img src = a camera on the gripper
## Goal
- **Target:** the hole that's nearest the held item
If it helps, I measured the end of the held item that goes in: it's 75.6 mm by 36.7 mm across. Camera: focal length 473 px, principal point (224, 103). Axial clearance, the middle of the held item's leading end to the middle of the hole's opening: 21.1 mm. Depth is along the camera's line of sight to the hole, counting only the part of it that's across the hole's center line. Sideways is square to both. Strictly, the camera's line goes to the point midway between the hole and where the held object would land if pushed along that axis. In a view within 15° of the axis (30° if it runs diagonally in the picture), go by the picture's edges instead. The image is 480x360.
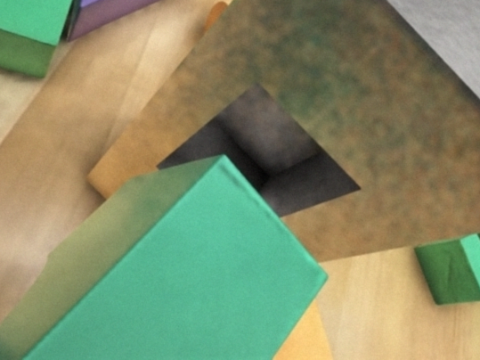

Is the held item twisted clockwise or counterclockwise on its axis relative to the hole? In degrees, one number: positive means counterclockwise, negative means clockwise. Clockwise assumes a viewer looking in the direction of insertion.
-6.7
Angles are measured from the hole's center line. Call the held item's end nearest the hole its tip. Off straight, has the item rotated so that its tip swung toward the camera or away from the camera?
Toward the camera
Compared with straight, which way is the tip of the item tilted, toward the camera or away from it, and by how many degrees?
Toward the camera, 8.3°
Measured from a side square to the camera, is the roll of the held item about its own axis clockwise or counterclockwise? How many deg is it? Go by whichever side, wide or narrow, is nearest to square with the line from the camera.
17.3° clockwise
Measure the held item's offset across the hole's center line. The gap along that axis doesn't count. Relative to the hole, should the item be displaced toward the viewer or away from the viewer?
Away from the viewer
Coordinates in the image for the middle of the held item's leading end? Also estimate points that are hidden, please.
(209, 214)
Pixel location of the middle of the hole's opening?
(238, 175)
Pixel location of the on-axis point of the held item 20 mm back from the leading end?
(159, 268)
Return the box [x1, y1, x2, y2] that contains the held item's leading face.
[132, 150, 331, 276]
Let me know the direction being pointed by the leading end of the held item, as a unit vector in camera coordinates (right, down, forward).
[0.64, -0.61, 0.46]
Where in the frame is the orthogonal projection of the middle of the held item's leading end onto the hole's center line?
(200, 223)
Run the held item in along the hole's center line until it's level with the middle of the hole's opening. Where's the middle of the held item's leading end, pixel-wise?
(247, 165)
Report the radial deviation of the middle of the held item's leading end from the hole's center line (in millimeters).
8.5
